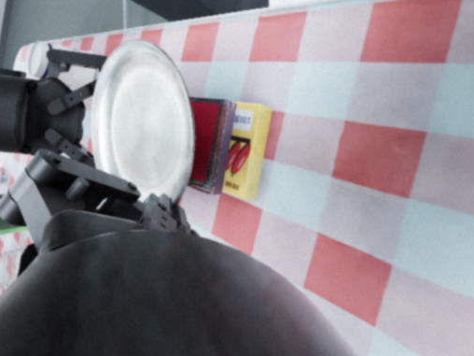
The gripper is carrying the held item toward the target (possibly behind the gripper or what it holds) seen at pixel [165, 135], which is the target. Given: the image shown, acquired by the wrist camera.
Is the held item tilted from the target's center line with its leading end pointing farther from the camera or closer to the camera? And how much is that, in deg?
7° closer
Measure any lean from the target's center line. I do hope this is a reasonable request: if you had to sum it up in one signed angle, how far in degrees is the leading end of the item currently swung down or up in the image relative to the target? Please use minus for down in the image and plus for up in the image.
+8°
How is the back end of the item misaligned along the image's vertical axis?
Tilted down
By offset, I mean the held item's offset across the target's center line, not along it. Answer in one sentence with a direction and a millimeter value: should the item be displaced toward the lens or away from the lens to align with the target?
It should be displaced 19.3 mm away from the lens.
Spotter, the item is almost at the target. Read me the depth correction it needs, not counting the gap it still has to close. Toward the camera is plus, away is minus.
-19.3 mm
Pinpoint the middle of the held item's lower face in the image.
(143, 131)
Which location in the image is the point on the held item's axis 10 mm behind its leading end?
(133, 132)
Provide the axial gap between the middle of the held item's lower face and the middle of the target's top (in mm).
46.3
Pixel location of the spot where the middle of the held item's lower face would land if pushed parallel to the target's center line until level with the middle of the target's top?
(180, 136)
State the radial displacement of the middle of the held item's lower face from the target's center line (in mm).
19.3
